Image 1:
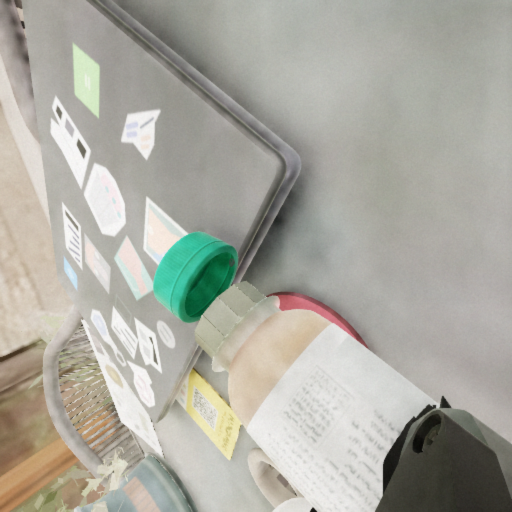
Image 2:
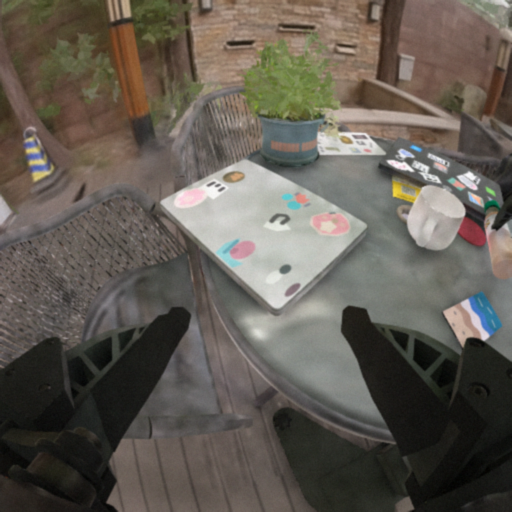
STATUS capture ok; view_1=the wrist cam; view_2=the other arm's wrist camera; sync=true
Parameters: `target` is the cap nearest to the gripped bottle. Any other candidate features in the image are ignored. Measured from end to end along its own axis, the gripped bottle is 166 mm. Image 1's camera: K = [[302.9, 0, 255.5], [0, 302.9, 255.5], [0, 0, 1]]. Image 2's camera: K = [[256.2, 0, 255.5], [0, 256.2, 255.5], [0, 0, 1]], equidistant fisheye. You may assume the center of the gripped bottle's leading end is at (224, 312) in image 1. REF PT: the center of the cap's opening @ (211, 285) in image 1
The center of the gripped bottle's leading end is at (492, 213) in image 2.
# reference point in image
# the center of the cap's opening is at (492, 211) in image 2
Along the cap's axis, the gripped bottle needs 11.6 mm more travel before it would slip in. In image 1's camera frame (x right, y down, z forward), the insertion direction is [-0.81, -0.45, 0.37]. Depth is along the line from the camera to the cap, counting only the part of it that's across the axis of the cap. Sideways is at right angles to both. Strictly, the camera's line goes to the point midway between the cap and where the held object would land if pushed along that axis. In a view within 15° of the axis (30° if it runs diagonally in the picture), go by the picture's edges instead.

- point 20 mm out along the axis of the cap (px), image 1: (246, 307)
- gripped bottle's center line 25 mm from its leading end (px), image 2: (494, 220)
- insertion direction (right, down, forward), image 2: [0.40, -0.78, 0.48]
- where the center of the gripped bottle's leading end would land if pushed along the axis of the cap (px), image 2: (491, 209)
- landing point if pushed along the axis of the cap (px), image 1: (205, 299)

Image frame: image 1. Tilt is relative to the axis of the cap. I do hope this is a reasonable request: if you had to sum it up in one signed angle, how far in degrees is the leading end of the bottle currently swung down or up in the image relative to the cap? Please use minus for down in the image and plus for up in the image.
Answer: +8°

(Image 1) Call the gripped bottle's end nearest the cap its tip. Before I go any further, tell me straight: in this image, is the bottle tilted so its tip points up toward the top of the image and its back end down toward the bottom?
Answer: Yes

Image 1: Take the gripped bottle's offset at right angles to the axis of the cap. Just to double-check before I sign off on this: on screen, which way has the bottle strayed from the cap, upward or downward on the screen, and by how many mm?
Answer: Downward, 6.9 mm

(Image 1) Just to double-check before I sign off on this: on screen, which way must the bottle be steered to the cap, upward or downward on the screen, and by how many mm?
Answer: Upward, 6.9 mm

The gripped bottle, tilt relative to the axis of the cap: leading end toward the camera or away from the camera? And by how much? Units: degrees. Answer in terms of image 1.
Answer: 1° away
